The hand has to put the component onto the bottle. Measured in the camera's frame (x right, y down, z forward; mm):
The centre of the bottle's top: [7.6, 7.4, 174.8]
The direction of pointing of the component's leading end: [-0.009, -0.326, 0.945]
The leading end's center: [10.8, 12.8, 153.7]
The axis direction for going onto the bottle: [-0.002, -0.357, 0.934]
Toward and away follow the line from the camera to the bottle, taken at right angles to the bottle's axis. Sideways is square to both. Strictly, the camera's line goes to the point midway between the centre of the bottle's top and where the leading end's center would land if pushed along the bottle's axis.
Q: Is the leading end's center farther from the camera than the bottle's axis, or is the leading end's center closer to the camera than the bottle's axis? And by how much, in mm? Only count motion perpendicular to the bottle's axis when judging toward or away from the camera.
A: Closer, 2 mm
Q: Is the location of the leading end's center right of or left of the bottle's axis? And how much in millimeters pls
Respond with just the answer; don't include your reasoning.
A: Right, 3 mm
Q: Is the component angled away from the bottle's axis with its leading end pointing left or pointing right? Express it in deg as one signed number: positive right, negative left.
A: -1
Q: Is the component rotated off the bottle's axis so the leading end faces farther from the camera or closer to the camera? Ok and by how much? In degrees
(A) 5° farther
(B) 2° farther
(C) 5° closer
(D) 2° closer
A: B
